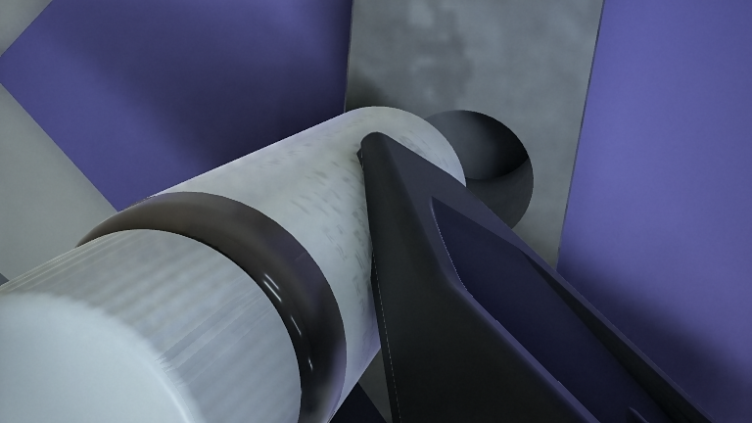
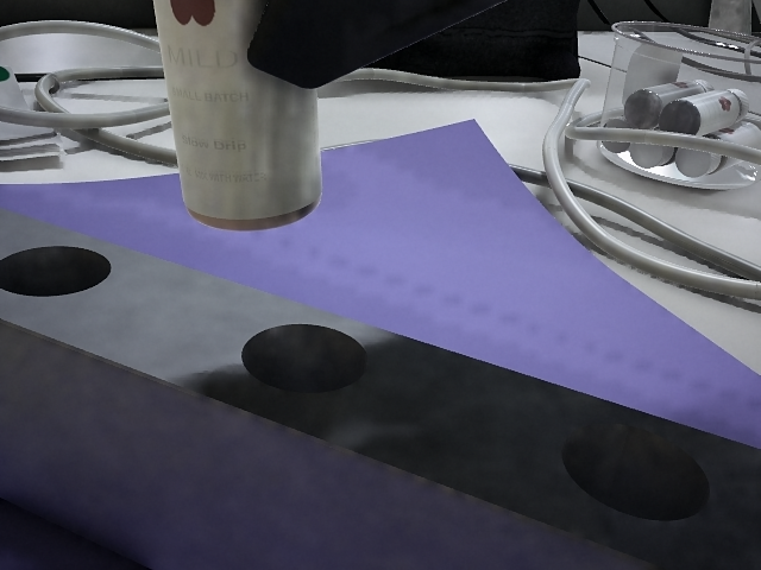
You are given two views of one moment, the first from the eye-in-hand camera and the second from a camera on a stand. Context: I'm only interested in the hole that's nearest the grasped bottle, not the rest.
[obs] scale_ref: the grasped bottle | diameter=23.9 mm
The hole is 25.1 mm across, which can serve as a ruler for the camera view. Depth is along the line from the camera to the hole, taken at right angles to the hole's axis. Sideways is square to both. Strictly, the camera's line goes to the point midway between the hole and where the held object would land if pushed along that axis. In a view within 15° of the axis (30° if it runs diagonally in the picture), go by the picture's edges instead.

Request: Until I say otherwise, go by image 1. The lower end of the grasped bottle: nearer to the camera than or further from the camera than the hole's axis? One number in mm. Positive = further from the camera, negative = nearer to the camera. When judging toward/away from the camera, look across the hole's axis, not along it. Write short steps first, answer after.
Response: Image 1: leading end at [385, 189], hole at [460, 180]
Image 2: leading end at [255, 207], hole at [305, 356]
Let g be the gap along the axis, d the offset away from image 1's camera, and s the offset to the right in image 1
s ≈ -9.9 mm
In image 1 it looks 4.7 mm out along the axis: 0.33 g + 0.94 d + 0.09 s = 4.7
In image 2 it looks 25.4 mm out along the axis: 0.84 g - 0.37 d + 0.39 s = 25.4
Solving: g = 32.4 mm, d = -5.4 mm
So: -5.4

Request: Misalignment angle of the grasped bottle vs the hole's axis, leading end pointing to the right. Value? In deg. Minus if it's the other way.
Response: 6

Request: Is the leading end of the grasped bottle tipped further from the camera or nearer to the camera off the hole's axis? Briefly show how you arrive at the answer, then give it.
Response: Leading end at [385, 189]
50 mm back along its center line: [240, 307]
If it were straight, that would be at [277, 370]
The difference has a component of 38.0 px nearer to the camera
At about 9.68 px/mm, that's 38.0 / 9.68 = 3.9 mm
Its rear end leans asin(3.9 / 50) = 4° that way, so its leading end points further from the camera
So: Further

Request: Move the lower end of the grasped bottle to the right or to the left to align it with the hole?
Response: Right
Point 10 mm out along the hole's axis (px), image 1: [453, 199]
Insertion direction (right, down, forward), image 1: [0.20, -0.34, 0.92]
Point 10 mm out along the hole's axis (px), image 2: [308, 312]
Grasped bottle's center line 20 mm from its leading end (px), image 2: [243, 93]
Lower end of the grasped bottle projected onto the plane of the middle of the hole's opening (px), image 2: [249, 362]
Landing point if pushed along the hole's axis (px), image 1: [420, 129]

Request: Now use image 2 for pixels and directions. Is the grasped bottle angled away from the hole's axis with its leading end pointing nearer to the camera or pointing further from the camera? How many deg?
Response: 1° further
